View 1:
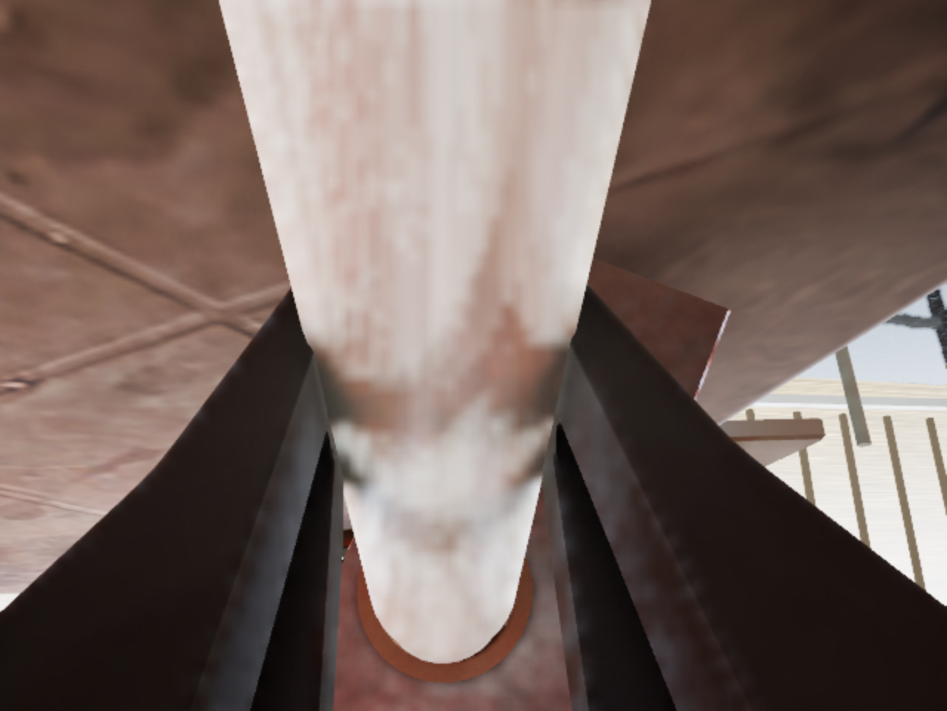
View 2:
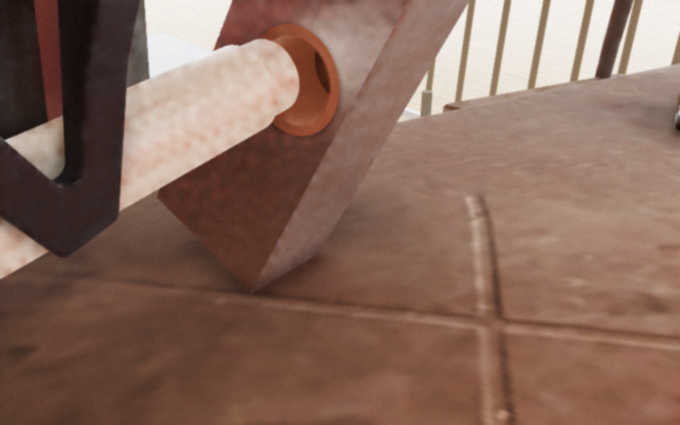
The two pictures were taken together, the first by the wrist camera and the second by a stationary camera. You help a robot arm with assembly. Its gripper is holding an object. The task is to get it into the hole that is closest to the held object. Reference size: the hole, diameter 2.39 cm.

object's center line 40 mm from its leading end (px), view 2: (151, 134)
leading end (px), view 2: (273, 73)
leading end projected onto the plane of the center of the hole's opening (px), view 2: (293, 68)
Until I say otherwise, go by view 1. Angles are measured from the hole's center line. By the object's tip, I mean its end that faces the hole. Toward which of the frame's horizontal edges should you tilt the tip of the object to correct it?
Toward the top edge
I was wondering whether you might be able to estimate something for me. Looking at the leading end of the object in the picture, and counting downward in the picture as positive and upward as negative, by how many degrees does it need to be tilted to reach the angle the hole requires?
-10°
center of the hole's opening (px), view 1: (444, 589)
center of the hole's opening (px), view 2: (293, 81)
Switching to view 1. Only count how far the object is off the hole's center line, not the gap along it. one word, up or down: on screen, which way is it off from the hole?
down
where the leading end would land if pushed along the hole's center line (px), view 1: (446, 610)
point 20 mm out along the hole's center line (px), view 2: (242, 96)
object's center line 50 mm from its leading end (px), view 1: (441, 465)
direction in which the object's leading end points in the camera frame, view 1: [-0.03, 0.55, 0.84]
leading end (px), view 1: (443, 604)
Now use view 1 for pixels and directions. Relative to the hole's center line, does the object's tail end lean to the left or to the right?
right
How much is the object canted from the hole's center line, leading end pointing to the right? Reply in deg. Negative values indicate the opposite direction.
-3
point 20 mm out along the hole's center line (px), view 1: (436, 569)
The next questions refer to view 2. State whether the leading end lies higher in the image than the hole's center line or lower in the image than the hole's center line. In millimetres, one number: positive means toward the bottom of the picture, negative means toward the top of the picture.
-3.3
